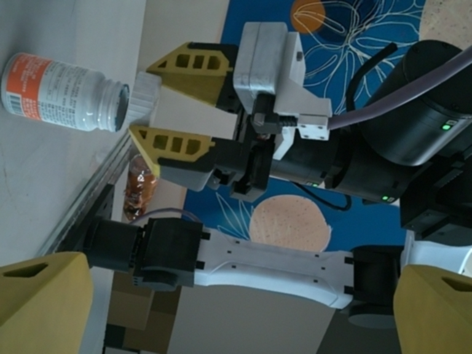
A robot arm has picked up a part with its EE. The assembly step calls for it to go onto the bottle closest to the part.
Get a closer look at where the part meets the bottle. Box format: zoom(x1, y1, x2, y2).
zoom(90, 30, 210, 150)
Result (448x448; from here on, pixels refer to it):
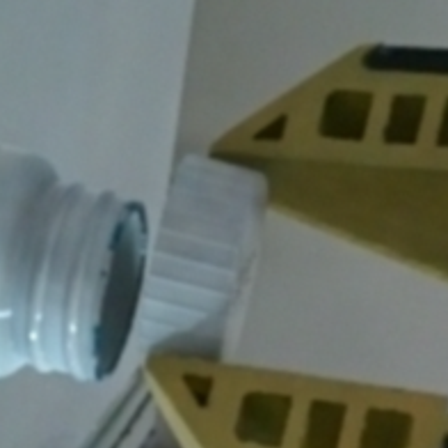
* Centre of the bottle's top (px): (123, 292)
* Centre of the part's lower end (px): (166, 262)
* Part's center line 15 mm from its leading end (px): (243, 281)
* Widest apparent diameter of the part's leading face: 219 px
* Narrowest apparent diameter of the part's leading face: 31 px
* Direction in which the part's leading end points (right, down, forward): [-0.97, -0.23, -0.13]
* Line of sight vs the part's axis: 82°
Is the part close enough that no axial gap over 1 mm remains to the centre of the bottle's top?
No
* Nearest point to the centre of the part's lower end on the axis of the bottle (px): (158, 300)
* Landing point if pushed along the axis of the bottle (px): (131, 253)
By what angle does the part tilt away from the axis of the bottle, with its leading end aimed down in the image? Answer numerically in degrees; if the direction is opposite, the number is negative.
0
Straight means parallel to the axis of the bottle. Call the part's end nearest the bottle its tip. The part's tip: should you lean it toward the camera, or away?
away
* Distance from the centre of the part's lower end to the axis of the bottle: 7.5 mm
